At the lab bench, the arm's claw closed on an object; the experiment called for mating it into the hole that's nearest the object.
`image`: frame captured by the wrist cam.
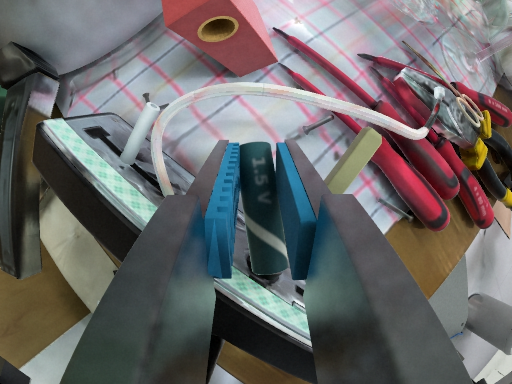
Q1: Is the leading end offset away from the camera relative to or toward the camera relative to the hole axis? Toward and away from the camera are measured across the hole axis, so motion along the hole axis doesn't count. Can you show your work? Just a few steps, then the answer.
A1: Leading end at (252, 146), hole at (218, 29)
Gap along the axis ≈ 54.6 mm
Pushed straight in, it lands at (219, 31)
Its miss has a component of 2.3 px away from the camera
Scale that way ≈ 1.33 px/mm
Offset = 2.3 / 1.33 = 1.7 mm
So: away

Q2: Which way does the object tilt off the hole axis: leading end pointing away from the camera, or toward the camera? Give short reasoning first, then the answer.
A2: If it were straight, the object would be seen about 80° from end-on
It's seen about 75° from end-on
Its rear end leans 80 - 75 = 5° toward the camera, so its leading end points away from the camera
So: away

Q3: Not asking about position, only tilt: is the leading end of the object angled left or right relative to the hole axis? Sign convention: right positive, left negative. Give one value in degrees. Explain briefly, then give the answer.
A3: Leading end at (252, 146)
30 mm back along its center line: (264, 226)
If it were straight, that would be at (274, 223)
The difference has a component of 9.9 px left
At about 2.72 px/mm, that's 9.9 / 2.72 = 3.6 mm
Its rear end leans asin(3.6 / 30) = 7° that way, so its leading end points right
So: 7

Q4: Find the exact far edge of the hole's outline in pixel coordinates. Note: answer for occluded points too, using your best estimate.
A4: (220, 38)

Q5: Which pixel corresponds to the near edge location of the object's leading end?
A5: (251, 141)

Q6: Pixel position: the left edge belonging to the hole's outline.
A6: (201, 34)

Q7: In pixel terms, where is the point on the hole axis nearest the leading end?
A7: (251, 145)

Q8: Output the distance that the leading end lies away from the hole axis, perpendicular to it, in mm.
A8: 1.7 mm
